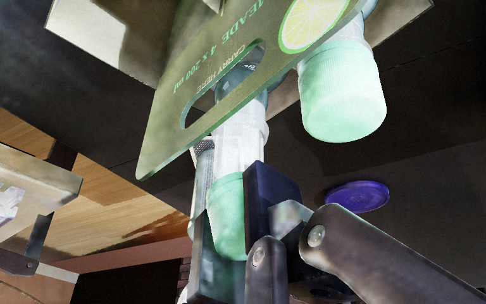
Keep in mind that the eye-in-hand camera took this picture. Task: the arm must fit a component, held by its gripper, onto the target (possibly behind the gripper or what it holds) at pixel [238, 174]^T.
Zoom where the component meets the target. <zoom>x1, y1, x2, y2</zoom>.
<zoom>170, 150, 270, 250</zoom>
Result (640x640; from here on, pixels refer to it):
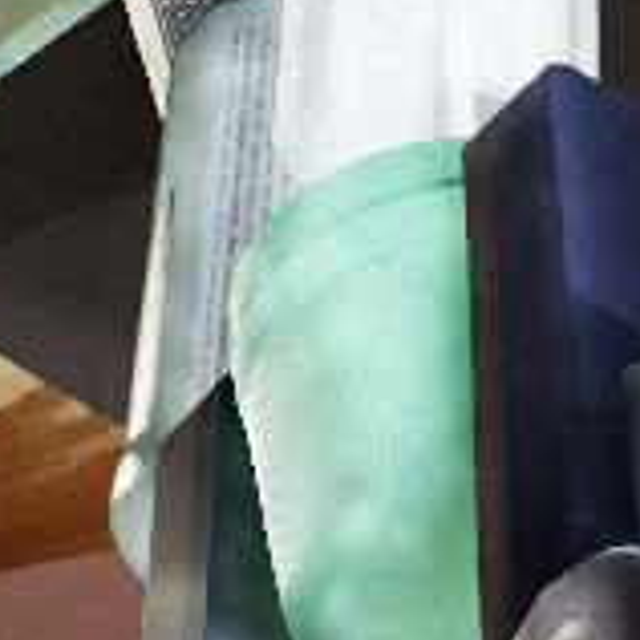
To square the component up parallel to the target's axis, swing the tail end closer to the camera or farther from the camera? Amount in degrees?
farther, 13°
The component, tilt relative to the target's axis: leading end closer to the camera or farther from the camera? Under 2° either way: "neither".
farther
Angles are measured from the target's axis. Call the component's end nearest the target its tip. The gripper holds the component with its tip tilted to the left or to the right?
The tip is tilted to the left.
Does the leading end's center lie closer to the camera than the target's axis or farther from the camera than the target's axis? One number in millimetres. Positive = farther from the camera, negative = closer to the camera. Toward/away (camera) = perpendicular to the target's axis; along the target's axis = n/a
+0.3
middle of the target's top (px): (436, 156)
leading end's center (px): (431, 276)
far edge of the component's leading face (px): (436, 398)
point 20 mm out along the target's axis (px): (425, 454)
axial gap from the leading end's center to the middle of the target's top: 8.3 mm
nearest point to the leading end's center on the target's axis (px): (431, 273)
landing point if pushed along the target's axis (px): (435, 158)
